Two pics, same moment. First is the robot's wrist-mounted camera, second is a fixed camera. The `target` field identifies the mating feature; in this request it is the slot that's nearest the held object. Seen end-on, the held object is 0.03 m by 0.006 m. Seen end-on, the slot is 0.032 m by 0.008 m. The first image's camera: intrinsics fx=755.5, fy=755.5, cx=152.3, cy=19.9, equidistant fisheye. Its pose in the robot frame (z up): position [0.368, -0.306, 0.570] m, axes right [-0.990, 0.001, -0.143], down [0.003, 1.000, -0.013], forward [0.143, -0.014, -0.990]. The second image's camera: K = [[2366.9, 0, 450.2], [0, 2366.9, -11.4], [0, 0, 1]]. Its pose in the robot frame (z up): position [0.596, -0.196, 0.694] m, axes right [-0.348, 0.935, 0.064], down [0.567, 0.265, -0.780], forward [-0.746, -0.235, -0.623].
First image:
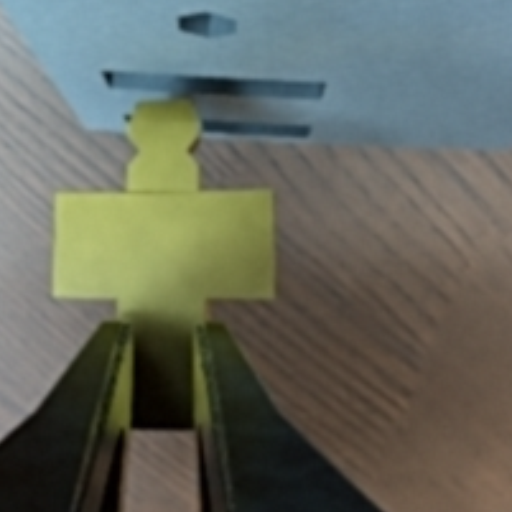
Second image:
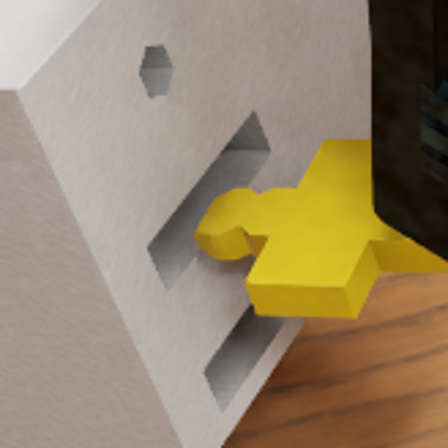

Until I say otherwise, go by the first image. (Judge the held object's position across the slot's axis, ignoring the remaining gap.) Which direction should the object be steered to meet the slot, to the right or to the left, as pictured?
It should be steered to the right.

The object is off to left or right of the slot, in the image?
Left

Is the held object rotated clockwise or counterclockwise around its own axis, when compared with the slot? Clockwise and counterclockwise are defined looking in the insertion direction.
Counterclockwise

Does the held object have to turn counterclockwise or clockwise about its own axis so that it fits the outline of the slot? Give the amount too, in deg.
Clockwise, 2°

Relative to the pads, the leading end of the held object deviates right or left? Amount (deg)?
0°

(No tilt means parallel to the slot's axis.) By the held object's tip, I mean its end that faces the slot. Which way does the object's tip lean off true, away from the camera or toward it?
Toward

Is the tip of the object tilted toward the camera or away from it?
toward

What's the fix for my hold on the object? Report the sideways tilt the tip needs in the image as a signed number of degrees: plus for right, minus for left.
5°

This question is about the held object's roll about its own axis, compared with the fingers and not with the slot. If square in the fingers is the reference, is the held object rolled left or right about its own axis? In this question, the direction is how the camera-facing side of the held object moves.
Left
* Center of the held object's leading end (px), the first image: (165, 101)
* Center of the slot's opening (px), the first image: (213, 85)
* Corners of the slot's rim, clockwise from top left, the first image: (100, 70), (327, 82), (321, 100), (109, 88)
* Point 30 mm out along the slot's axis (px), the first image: (195, 295)
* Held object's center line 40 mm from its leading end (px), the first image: (163, 385)
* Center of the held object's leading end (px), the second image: (205, 223)
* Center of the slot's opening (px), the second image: (212, 198)
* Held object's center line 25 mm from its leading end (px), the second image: (368, 225)
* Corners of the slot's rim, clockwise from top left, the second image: (254, 108), (272, 153), (167, 293), (146, 247)
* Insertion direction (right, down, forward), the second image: [-0.87, 0.04, 0.49]
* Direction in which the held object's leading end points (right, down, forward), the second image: [-0.92, 0.02, 0.40]
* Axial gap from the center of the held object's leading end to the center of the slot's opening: 3.1 mm
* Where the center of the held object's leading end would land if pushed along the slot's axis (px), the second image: (187, 222)
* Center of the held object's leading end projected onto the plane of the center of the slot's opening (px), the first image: (167, 81)

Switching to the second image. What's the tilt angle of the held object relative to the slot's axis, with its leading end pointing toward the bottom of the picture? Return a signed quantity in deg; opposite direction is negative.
0

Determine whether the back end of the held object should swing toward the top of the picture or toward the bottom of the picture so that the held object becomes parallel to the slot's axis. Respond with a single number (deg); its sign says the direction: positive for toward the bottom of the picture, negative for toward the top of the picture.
0

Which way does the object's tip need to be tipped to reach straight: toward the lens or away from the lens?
Away from the lens, by 6°.

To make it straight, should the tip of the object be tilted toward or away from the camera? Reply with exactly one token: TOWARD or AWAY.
AWAY
